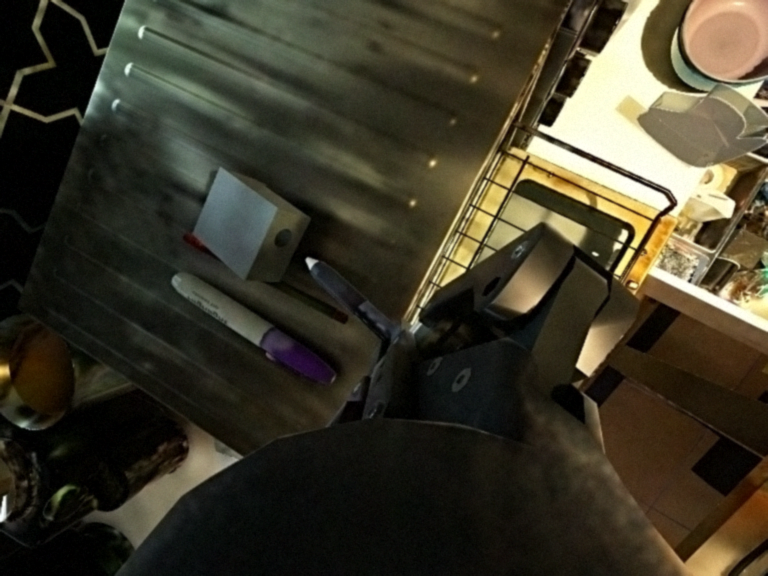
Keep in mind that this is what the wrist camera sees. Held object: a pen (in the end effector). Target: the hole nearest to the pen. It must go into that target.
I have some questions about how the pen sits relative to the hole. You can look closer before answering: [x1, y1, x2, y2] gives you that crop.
[240, 210, 350, 320]
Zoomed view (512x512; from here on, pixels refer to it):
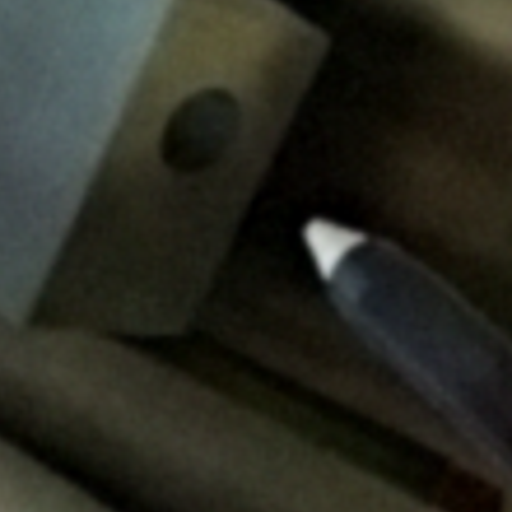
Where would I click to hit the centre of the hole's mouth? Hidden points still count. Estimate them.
(200, 131)
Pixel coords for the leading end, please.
(312, 227)
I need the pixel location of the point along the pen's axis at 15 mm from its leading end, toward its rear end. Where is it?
(394, 302)
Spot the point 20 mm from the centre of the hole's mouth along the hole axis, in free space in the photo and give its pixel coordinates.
(307, 213)
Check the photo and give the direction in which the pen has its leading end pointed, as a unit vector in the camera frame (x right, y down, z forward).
[-0.72, -0.61, 0.33]
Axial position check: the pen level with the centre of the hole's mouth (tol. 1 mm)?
No
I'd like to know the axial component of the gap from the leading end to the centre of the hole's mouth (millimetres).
20.1
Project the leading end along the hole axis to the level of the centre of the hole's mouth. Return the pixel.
(205, 145)
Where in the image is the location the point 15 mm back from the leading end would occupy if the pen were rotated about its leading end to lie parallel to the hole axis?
(397, 292)
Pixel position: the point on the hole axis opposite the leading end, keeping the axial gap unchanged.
(308, 214)
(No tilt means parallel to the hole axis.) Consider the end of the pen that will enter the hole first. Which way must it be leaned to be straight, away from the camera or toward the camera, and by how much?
Away from the camera, 4°
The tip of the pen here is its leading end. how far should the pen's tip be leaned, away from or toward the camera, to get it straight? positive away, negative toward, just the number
+4°
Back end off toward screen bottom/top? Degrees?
Toward screen bottom, 4°
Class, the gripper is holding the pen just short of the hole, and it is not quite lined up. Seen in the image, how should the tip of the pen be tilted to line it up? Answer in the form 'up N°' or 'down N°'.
down 4°
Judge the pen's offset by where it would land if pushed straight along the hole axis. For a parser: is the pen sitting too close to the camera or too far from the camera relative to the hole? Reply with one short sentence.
It is too far from the camera.
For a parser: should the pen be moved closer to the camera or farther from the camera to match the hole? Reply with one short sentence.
It should be moved closer to the camera.
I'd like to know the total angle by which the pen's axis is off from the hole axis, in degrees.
5
